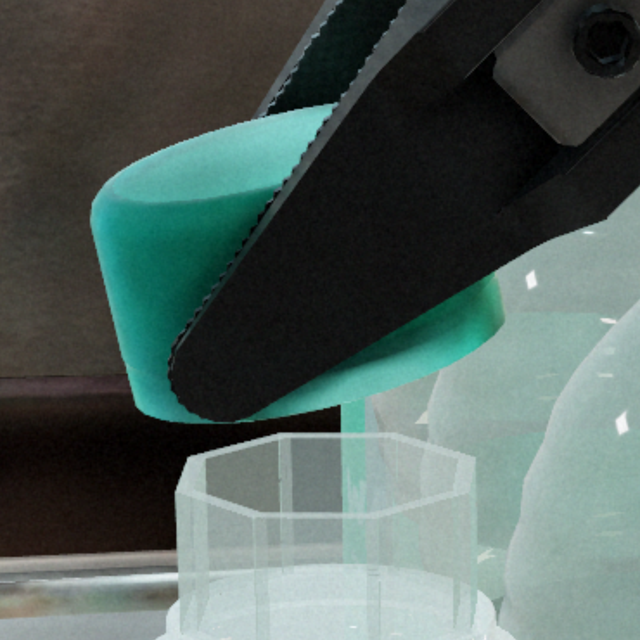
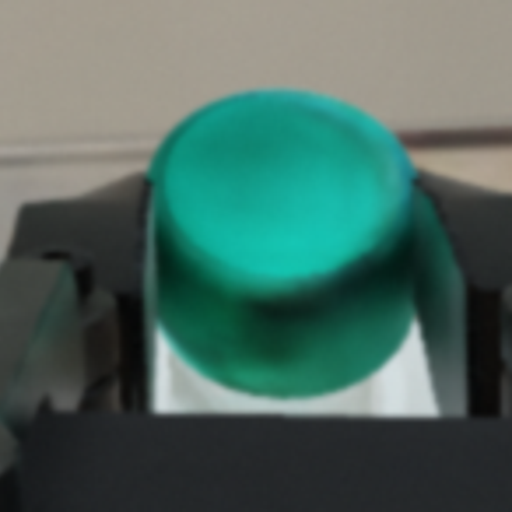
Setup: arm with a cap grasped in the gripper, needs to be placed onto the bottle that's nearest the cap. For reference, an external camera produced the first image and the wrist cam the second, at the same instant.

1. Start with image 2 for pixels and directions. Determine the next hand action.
Swing the cap's tail end 12° to the near side, pivoting on its lower end. Then push it straight on.
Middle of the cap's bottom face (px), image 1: (321, 360)
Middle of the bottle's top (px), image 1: (327, 473)
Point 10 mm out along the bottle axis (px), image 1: (324, 354)
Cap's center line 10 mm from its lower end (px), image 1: (292, 242)
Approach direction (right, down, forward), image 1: [0.02, 0.94, 0.34]
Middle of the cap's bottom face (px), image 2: (281, 286)
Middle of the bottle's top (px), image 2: (273, 324)
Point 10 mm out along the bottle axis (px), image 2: (273, 285)
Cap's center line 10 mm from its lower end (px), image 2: (281, 228)
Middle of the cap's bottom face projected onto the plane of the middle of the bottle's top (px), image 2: (281, 322)
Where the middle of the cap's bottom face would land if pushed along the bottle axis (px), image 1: (323, 470)
